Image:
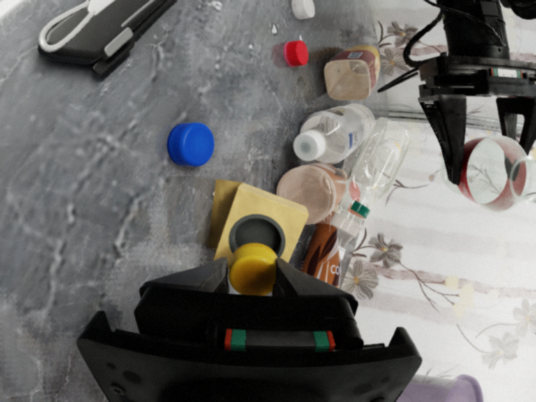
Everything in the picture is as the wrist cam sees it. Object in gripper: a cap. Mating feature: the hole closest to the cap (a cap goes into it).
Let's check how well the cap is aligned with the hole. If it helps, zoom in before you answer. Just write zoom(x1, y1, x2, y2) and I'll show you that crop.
zoom(200, 180, 320, 300)
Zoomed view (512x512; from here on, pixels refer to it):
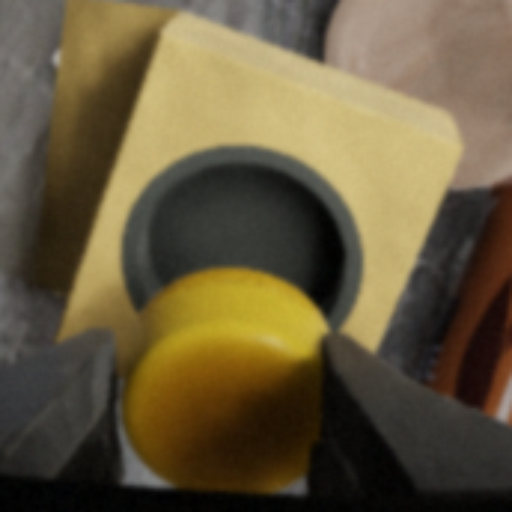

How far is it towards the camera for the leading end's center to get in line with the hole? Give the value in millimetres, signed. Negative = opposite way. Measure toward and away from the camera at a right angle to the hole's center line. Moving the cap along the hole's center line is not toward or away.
8.3

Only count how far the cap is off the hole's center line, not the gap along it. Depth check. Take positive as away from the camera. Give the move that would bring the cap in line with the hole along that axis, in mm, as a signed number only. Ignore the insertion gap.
-8.3

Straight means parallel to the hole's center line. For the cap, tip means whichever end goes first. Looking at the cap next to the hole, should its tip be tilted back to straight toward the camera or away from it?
Its tip should be tilted back away from the camera.

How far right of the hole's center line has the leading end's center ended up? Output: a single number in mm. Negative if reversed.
1.9

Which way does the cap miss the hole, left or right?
right

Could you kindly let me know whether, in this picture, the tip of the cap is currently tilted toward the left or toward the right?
The tip is tilted toward the left.

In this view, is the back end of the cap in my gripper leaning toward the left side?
No
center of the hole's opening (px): [240, 263]
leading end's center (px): [231, 357]
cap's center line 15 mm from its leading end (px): [229, 415]
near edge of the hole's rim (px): [264, 165]
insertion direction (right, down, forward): [0.05, -0.20, 0.98]
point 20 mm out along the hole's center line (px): [228, 311]
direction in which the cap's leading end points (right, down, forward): [-0.03, -0.32, 0.95]
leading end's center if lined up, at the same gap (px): [230, 304]
